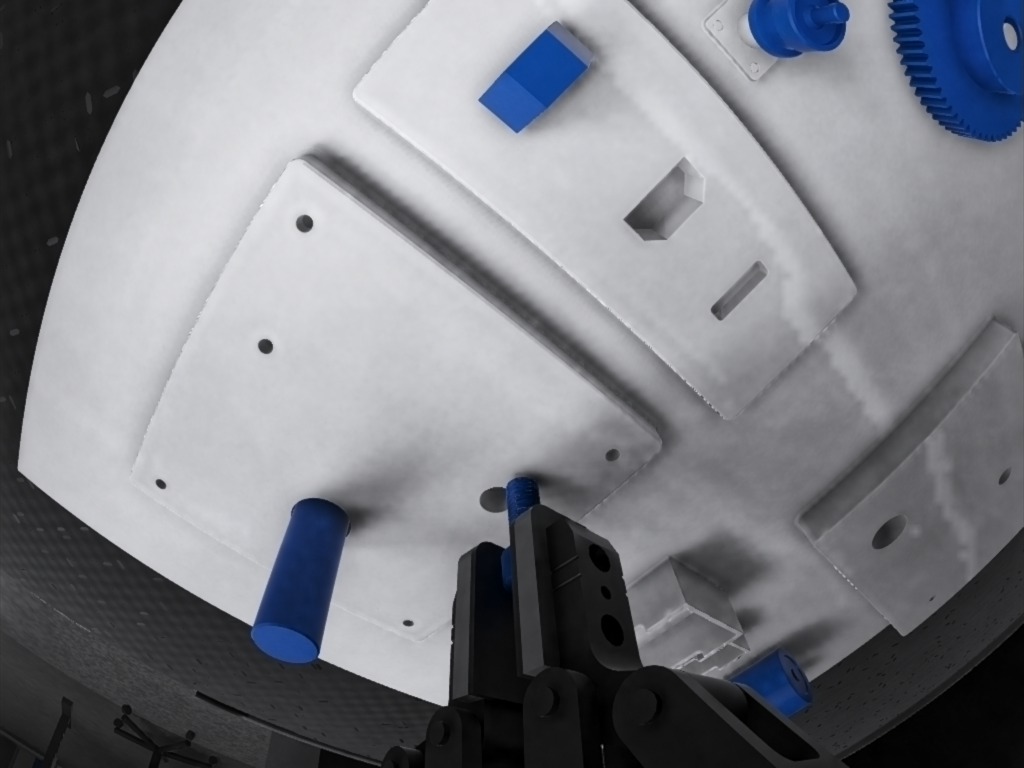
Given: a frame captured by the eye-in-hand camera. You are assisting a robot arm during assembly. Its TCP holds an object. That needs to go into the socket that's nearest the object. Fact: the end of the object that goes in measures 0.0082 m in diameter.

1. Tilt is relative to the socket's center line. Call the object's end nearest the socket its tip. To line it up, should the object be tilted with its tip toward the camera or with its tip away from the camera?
Tilt it 11° with its tip away from the camera.
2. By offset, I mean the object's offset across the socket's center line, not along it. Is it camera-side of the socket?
Yes.
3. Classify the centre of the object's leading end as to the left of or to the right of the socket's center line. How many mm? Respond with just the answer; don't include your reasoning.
right, 7 mm
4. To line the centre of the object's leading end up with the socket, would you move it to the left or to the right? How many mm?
left, 7 mm
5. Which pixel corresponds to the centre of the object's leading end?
(521,486)
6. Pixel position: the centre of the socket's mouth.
(497,500)
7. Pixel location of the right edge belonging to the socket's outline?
(514,498)
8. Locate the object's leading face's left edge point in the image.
(505,487)
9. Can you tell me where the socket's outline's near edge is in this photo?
(495,487)
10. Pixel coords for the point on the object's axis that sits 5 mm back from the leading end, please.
(523,501)
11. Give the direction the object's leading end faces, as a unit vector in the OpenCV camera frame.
[-0.07, -0.64, 0.77]
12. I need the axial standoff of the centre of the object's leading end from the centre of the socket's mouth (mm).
2 mm
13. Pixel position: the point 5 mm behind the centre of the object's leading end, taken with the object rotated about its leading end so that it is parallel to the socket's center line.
(523,499)
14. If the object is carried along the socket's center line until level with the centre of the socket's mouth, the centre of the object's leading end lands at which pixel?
(521,482)
